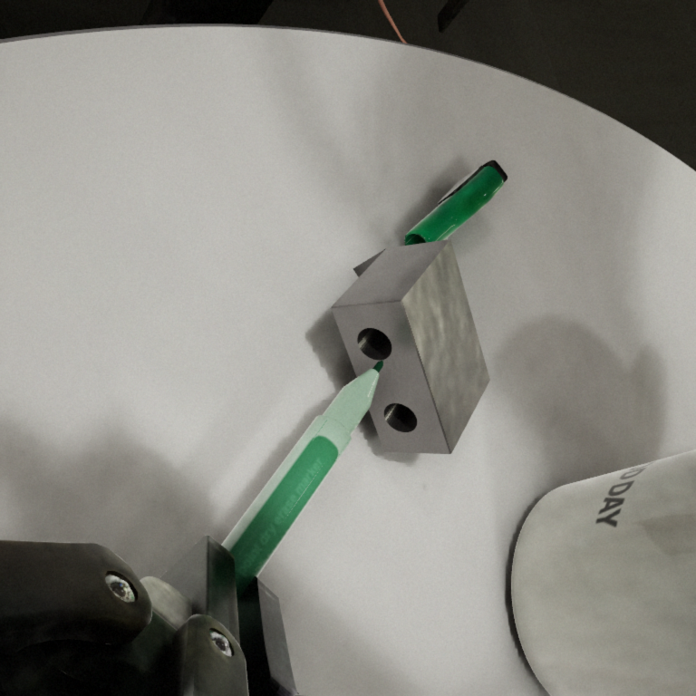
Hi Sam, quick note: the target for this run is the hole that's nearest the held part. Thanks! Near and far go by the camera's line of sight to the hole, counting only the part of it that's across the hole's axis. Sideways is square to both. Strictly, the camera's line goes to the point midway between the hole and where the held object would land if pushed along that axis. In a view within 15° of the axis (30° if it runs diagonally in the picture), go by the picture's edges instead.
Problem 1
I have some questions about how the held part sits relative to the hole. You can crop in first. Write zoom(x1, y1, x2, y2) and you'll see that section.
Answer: zoom(290, 310, 460, 480)
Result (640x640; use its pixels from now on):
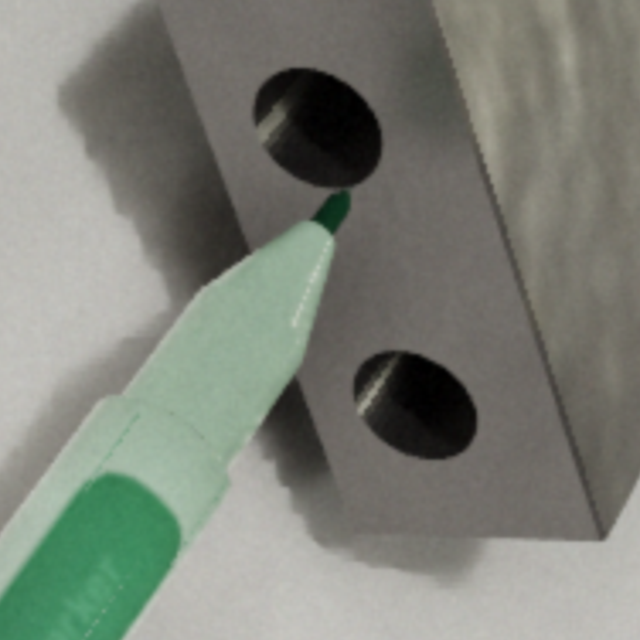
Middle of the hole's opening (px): (317, 129)
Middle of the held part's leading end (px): (352, 184)
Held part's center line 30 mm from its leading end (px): (120, 509)
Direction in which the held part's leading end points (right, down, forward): [0.52, -0.68, 0.53]
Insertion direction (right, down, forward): [0.44, -0.52, 0.73]
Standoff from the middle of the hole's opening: 4.4 mm
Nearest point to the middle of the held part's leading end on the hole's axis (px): (291, 161)
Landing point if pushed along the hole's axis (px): (377, 151)
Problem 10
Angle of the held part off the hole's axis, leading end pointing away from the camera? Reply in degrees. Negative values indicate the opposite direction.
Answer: -15
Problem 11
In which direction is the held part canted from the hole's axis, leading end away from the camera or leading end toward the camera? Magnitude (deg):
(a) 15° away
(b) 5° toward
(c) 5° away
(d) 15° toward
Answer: d
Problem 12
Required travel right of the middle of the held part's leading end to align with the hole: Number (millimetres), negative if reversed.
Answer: -4.3
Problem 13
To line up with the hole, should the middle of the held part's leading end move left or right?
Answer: Left
